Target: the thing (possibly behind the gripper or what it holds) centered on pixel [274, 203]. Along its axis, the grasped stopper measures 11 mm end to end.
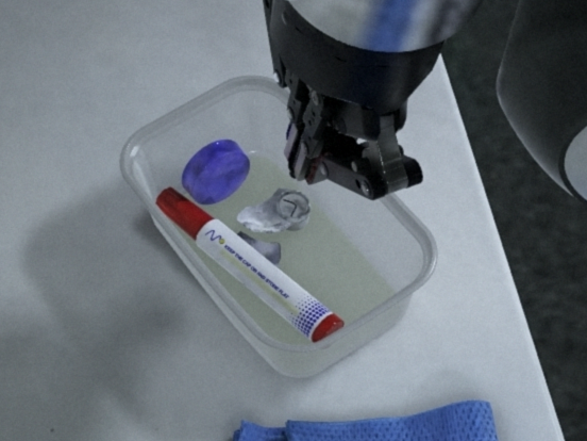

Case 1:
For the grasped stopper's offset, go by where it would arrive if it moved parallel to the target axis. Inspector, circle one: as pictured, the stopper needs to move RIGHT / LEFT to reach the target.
Left
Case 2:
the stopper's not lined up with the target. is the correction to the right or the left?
to the left
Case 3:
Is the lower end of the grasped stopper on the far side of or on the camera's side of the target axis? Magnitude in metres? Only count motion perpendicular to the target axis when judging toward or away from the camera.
0.0003 m to the far side
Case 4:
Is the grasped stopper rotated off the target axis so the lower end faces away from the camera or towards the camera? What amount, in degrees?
Hard to tell from this view: somewhere between 14.0° towards and 20.0° away. I'd look again from closer, or from another side.
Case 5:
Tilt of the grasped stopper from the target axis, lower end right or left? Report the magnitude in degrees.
Hard to tell from this view: somewhere between 37.0° left and 3.0° left. I'd look again from closer, or from another side.
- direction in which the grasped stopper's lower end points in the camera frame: [-0.18, 0.42, 0.89]
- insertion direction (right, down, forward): [0.04, 0.54, 0.84]
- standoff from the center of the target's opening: 0.0235 m
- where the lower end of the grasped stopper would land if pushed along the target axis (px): (295, 201)
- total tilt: 14.5°
